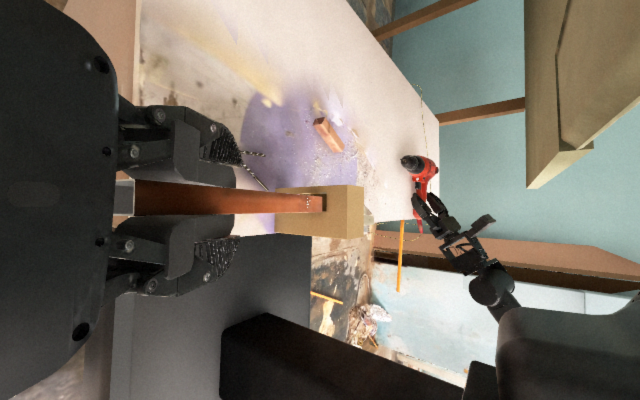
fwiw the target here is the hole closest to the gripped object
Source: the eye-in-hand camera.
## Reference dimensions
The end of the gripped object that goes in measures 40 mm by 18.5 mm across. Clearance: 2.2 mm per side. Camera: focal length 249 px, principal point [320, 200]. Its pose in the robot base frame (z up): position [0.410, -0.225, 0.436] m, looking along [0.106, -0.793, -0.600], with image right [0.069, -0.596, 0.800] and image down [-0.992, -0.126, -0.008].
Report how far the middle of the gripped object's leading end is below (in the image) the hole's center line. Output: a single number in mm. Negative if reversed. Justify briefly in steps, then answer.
Leading end at [307, 204], hole at [311, 202]
Gap along the axis ≈ 5.5 mm
Pushed straight in, it lands at [310, 204]
Its miss has a component of 2.5 px down in the image
Scale that way ≈ 0.81 px/mm
Offset = 2.5 / 0.81 = 3.1 mm
Final answer: +3.1

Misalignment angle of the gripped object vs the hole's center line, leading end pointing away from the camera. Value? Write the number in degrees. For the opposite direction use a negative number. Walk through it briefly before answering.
Leading end at [307, 204]
50 mm back along its center line: [282, 203]
If it were straight, that would be at [277, 203]
The difference has a component of 4.9 px towards the camera
At about 0.67 px/mm, that's 4.9 / 0.67 = 7.3 mm
Its rear end leans asin(7.3 / 50) = 8° that way, so its leading end points away from the camera
Final answer: +8

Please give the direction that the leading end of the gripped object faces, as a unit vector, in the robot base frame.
[0.09, -0.99, -0.15]

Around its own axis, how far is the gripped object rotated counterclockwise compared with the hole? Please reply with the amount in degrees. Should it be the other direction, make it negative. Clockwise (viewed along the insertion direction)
+1

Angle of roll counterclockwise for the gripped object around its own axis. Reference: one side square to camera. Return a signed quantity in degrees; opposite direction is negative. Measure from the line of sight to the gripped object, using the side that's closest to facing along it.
+2

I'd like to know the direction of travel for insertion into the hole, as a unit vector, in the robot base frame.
[0.09, -1.00, 0.00]

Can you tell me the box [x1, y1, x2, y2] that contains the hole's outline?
[298, 192, 326, 211]

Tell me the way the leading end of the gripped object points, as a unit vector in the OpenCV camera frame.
[0.48, 0.03, 0.88]
